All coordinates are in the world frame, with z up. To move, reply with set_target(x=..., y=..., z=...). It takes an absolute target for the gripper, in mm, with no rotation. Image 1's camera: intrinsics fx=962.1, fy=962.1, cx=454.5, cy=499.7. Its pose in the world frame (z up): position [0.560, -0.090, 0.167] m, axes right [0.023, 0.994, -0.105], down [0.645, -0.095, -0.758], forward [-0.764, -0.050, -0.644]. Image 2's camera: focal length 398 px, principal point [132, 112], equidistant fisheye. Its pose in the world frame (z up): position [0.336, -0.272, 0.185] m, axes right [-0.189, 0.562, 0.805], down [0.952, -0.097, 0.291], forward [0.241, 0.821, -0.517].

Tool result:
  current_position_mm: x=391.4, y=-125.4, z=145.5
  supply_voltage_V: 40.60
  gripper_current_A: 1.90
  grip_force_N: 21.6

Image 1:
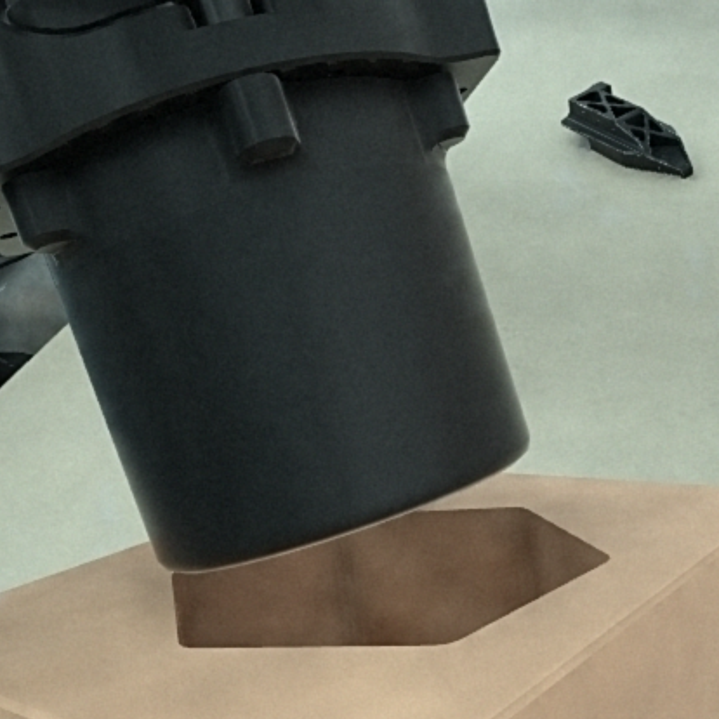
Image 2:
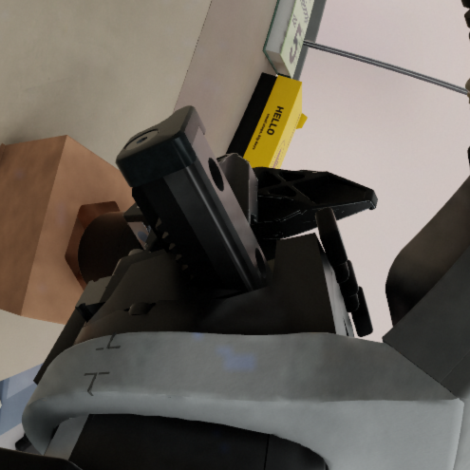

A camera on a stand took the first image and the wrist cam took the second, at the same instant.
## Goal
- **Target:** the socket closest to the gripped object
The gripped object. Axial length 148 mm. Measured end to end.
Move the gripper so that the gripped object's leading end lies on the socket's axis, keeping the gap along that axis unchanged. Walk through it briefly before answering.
Now at x=391.4, y=-125.4, z=145.5
Move by x=-2.5, y=2.3, z=-1.2
x: 391.4 - 2.5 = 388.9
y: -125.4 + 2.3 = -123.1
z: 145.5 - 1.2 = 144.3
So: set_target(x=388.9, y=-123.1, z=144.3)
